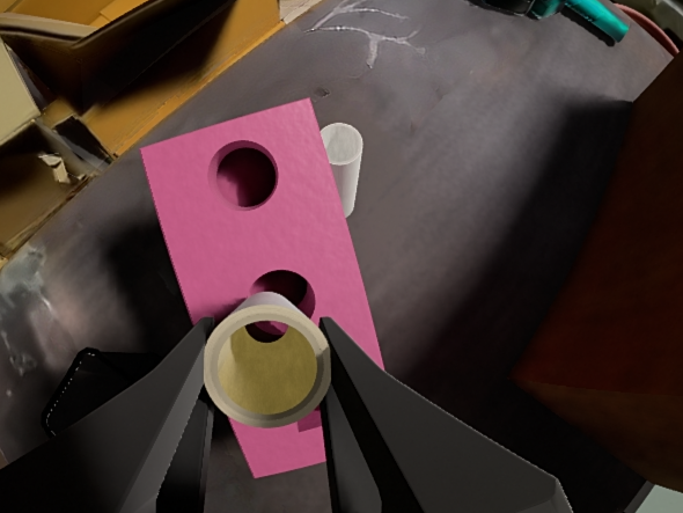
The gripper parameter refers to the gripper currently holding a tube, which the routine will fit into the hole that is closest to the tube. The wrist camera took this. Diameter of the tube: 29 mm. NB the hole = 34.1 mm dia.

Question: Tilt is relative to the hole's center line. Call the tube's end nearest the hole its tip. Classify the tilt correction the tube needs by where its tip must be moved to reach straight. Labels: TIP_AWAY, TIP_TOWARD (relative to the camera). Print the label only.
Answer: TIP_TOWARD
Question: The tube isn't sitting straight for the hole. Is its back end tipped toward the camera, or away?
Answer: Toward
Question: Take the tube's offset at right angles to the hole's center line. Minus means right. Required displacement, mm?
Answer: -7.9 mm
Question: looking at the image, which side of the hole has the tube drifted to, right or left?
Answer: left
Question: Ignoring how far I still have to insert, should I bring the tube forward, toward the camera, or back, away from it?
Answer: I should bring it forward.
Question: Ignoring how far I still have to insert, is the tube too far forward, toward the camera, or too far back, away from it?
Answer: It's too far back.
